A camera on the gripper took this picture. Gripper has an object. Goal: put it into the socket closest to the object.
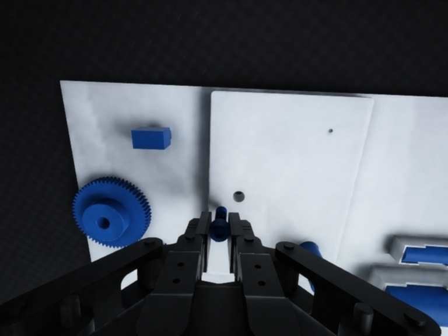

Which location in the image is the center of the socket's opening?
(238, 196)
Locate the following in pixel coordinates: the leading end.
(221, 210)
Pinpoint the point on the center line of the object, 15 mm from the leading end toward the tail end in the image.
(220, 222)
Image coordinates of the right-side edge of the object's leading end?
(227, 211)
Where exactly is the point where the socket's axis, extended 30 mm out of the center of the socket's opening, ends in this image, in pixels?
(239, 217)
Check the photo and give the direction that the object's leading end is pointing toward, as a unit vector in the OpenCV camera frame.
[0.04, -0.34, 0.94]
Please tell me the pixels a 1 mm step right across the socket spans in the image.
1.3
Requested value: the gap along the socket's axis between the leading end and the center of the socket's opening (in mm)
5.3
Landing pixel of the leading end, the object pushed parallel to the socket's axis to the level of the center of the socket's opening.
(221, 207)
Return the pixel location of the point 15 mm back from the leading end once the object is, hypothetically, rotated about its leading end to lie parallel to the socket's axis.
(220, 221)
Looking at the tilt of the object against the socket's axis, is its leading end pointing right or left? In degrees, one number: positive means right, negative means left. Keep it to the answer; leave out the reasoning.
-1
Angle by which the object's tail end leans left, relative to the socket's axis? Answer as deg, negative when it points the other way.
-1
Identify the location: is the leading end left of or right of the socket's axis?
left
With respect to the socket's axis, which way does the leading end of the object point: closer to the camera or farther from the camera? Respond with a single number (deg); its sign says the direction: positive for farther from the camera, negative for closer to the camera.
-2
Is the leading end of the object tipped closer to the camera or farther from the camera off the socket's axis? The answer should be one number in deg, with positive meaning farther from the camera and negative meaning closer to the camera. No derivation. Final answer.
-2
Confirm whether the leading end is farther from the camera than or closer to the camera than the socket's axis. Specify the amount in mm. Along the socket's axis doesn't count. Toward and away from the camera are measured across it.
9.9 mm farther
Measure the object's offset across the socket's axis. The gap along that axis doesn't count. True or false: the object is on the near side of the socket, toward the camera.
False
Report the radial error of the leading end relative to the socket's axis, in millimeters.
15.7
